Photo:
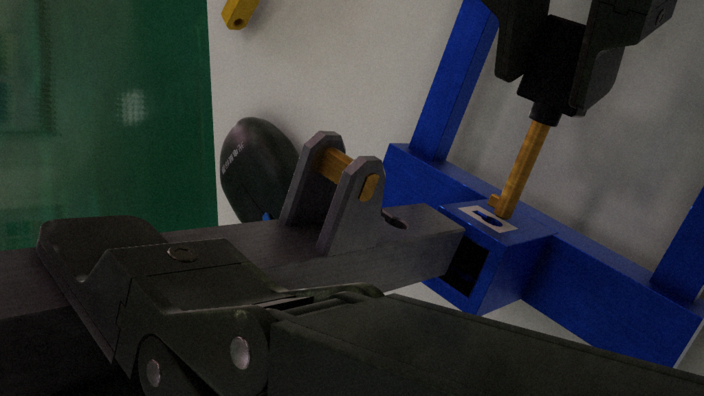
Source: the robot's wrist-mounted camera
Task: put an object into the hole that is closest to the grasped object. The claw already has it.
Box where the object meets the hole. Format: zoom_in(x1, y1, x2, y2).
zoom_in(260, 90, 530, 360)
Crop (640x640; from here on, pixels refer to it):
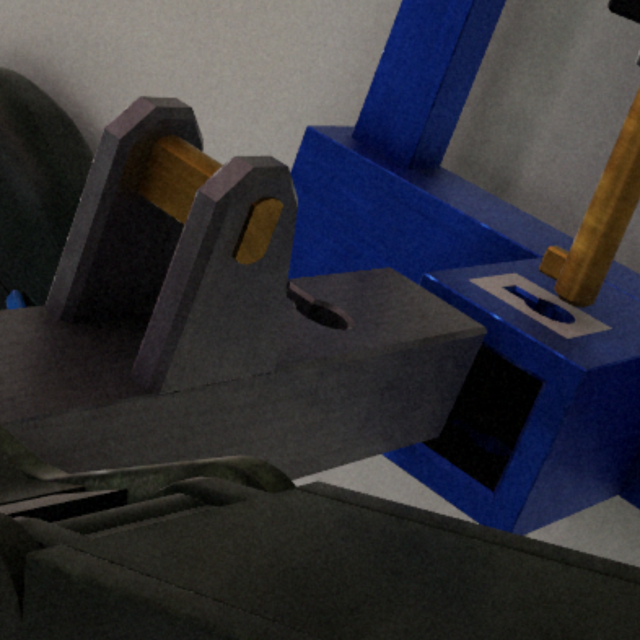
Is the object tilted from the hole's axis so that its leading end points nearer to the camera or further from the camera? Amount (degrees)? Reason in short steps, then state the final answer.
If it were straight, the object would be seen about 34° from end-on
It's seen about 33° from end-on
Its rear end leans 34 - 33 = 1° nearer to the camera, so its leading end points further from the camera
Answer: further, 1°
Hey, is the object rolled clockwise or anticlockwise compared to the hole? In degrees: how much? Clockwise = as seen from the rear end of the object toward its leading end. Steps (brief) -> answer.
Across its leading end, its midline runs from [390, 405] to [439, 295]
Matched to the hole, that would run from [391, 406] to [438, 295]
So it's rolled about 1° clockwise
Answer: clockwise, 1°
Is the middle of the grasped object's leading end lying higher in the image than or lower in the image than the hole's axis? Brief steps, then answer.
Leading end at [414, 351], hole at [463, 405]
Gap along the axis ≈ 11.1 mm
Pushed straight in, it lands at [452, 343]
Its miss has a component of 62.9 px toward the top of the picture
Scale that way ≈ 6.26 px/mm
Offset = 62.9 / 6.26 = 10.0 mm
Answer: higher
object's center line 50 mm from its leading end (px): [204, 394]
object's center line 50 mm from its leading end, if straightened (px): [199, 395]
